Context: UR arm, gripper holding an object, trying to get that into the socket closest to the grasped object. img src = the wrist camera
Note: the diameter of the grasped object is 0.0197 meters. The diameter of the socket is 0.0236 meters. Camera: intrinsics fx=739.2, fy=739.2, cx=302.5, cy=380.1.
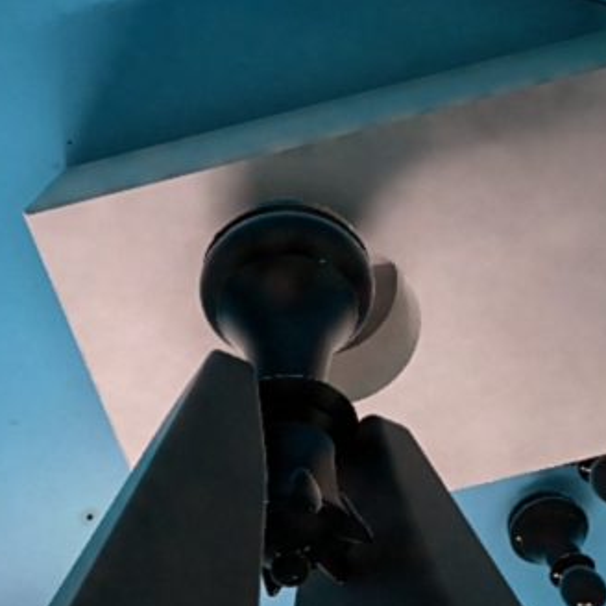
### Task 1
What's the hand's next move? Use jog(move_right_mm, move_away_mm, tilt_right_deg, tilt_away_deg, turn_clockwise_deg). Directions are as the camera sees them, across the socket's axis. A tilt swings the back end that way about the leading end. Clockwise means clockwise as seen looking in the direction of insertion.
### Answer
jog(3.9, 12.8, 7, -16, 0)
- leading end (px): [286, 268]
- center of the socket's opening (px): [334, 329]
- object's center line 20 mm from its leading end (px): [288, 388]
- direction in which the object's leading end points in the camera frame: [-0.02, -0.70, 0.71]
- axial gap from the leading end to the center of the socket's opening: 8.0 mm
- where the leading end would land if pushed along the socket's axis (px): [282, 247]
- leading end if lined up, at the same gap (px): [342, 354]
